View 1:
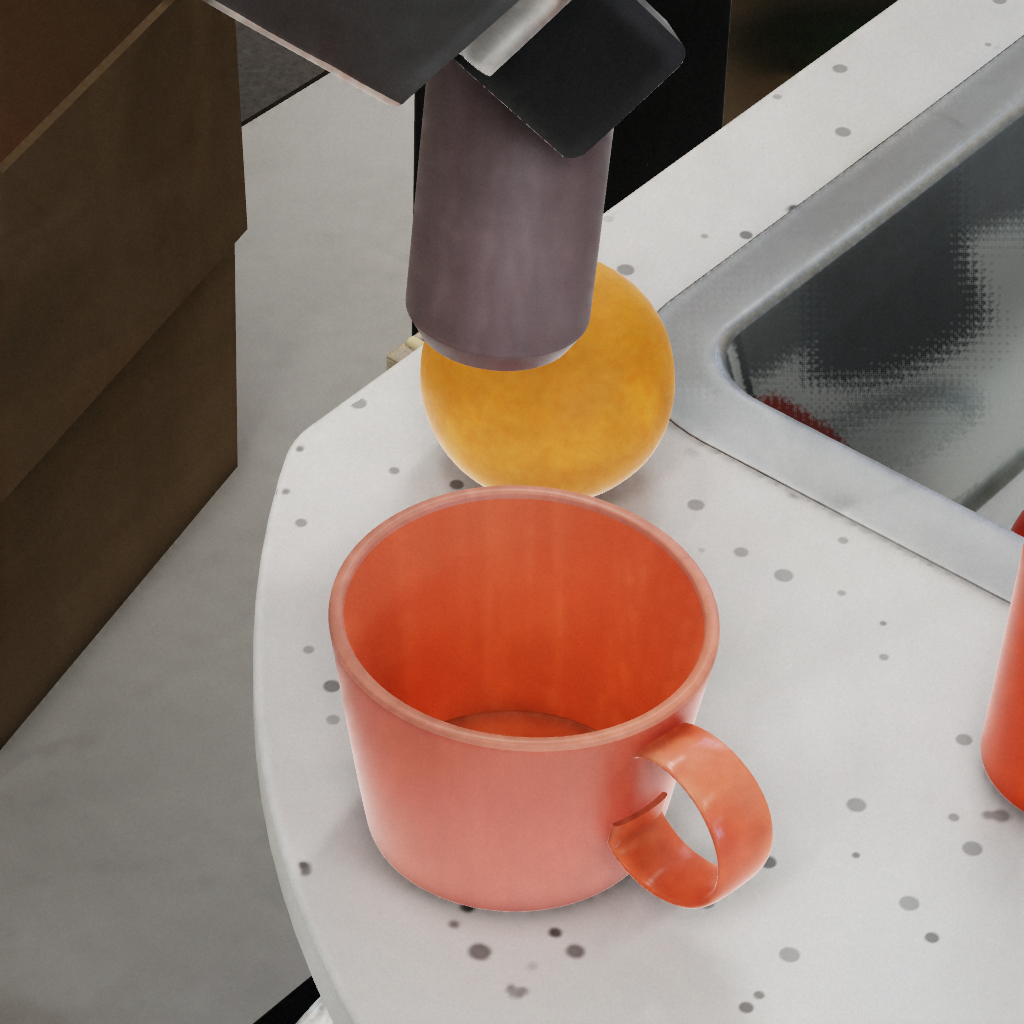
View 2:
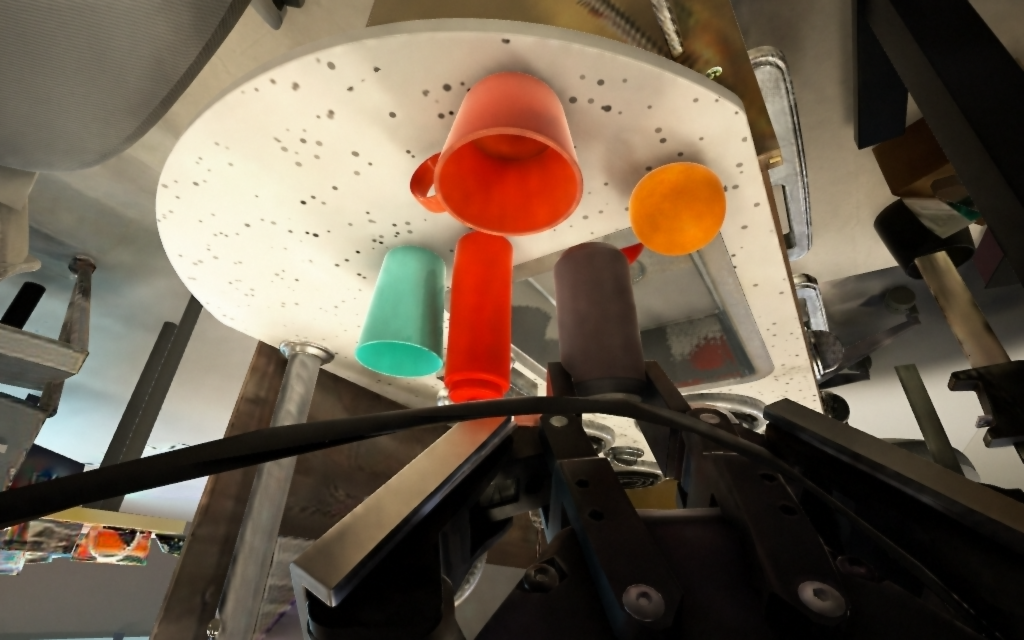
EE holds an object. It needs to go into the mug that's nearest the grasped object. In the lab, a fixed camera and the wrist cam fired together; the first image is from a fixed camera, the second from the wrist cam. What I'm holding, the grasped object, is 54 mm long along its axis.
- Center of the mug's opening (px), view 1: [525, 612]
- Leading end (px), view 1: [495, 330]
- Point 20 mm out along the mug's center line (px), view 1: [530, 509]
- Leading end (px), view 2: [589, 258]
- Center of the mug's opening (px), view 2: [508, 190]
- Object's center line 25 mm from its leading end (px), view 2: [596, 320]
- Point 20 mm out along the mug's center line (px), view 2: [505, 229]
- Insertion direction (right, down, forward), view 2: [0.04, -0.87, 0.49]
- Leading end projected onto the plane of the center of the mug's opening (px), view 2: [586, 201]
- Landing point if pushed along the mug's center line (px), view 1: [489, 475]

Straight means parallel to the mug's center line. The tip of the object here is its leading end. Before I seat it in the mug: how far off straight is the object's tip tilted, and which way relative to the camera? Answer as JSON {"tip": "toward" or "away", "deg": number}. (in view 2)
{"tip": "toward", "deg": 6}

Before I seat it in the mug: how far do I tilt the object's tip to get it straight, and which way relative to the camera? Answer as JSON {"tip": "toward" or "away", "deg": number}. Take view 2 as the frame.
{"tip": "away", "deg": 6}

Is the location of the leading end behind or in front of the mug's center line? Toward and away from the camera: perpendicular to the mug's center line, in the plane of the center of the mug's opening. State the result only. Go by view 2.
Behind

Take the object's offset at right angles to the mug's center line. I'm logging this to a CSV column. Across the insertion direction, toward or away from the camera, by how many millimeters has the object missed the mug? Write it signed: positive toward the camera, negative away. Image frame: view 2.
-6.8

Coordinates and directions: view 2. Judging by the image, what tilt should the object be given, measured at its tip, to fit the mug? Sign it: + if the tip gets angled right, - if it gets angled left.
4°

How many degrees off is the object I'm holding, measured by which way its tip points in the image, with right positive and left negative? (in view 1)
-3°
